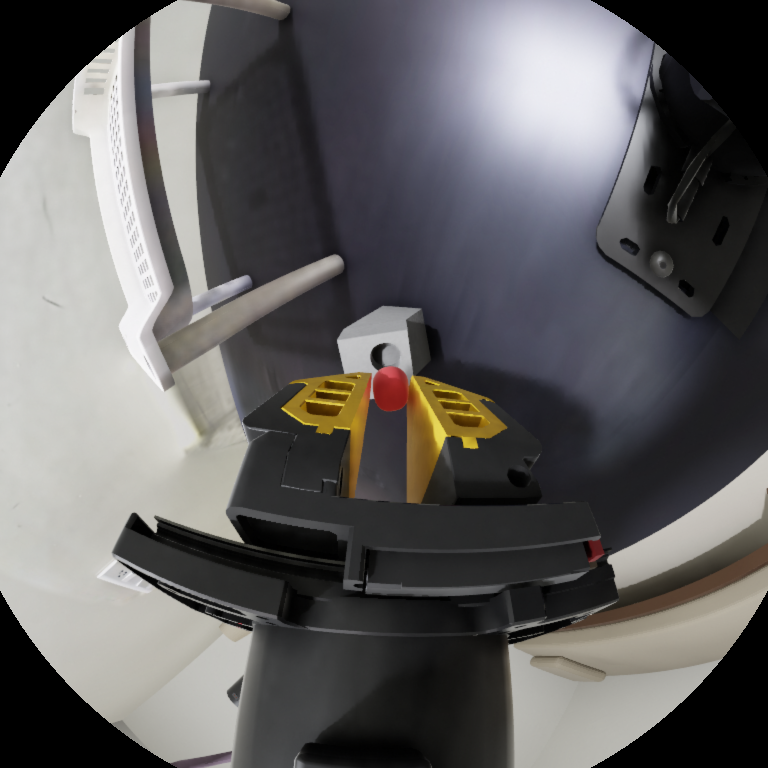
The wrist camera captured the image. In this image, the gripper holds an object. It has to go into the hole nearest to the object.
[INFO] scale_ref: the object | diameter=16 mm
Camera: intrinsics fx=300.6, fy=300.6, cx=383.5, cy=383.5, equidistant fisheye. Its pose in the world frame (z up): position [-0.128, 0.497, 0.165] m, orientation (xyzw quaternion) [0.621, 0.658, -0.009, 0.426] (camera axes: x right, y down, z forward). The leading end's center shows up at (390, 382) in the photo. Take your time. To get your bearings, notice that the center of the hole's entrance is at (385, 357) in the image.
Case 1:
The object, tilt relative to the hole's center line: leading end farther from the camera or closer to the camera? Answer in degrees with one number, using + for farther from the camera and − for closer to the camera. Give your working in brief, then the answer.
If it were straight, the object would be seen about 25° from end-on
It's seen about 23° from end-on
Its back end leans 25 - 23 = 2° closer to the camera, so its leading end points farther from the camera
Answer: 2
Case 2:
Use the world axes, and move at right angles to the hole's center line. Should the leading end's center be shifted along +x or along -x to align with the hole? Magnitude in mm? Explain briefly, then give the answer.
Move right ≈ -3.0 mm, along [0.17, 0.83, -0.54]
Move farther from the camera ≈ 0.5 mm, along [0.97, -0.06, 0.22]
x: -3.0 × 0.17 + 0.5 × 0.97 = 0.0 mm
Answer: 0.0 mm
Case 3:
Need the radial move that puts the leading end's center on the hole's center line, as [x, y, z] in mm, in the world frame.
[0.0, -2.5, 1.7]
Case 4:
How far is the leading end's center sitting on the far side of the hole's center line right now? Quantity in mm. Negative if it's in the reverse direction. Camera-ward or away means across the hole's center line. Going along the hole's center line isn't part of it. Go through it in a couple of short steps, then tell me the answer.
Leading end at (390, 382), hole at (385, 357)
Gap along the axis ≈ 33.7 mm
Pushed straight in, it lands at (391, 357)
Its miss has a component of 0.8 px closer to the camera
Scale that way ≈ 1.68 px/mm
Offset = 0.8 / 1.68 = 0.5 mm
Answer: -0.5
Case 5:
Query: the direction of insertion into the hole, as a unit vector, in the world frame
[0.15, -0.56, -0.81]
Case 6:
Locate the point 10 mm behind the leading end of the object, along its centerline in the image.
(390, 391)
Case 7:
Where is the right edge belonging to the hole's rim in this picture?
(401, 358)
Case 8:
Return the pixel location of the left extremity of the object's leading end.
(372, 381)
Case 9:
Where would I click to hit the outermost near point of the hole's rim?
(386, 342)
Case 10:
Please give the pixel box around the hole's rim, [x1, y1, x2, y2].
[370, 342, 401, 372]
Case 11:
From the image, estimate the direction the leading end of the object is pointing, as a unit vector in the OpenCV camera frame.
[0.01, -0.39, 0.92]
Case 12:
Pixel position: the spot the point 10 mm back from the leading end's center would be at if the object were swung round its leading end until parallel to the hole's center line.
(390, 392)
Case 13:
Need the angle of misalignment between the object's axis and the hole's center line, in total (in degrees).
2
